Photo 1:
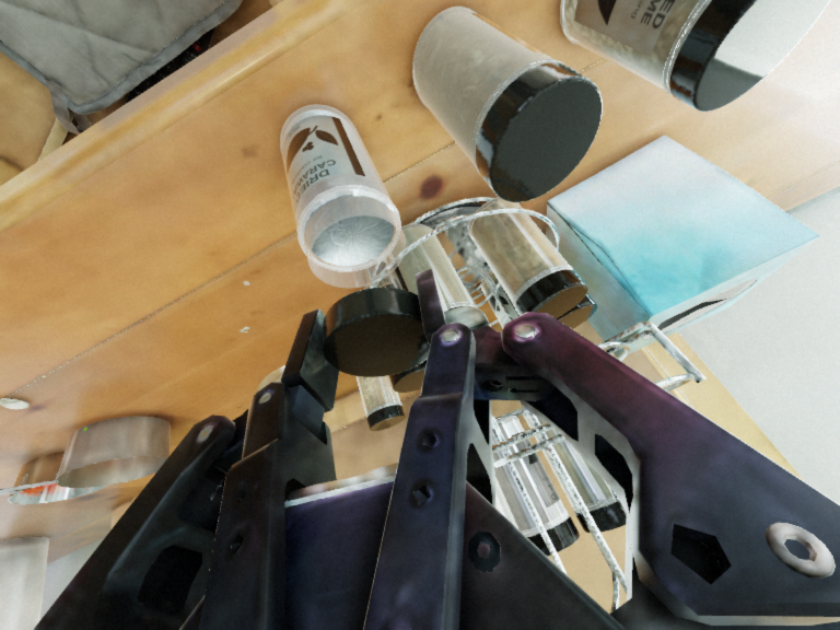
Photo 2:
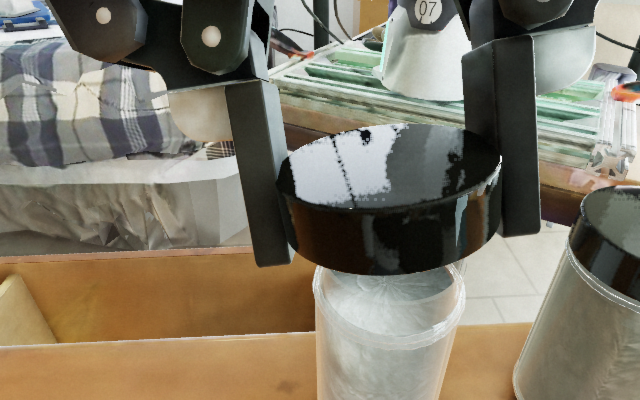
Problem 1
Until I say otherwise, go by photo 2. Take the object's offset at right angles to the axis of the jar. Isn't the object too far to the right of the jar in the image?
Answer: No
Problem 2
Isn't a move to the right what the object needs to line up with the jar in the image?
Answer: Yes
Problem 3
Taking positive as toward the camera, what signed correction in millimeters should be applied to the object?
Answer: -16.6 mm
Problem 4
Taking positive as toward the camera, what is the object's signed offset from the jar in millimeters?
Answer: +16.6 mm
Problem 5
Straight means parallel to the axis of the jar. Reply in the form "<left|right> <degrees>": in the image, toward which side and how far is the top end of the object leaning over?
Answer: left 9
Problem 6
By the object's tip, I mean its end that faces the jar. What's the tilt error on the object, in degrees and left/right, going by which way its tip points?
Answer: 9° right
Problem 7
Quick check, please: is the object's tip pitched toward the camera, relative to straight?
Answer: Yes
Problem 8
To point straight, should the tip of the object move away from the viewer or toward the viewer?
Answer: away
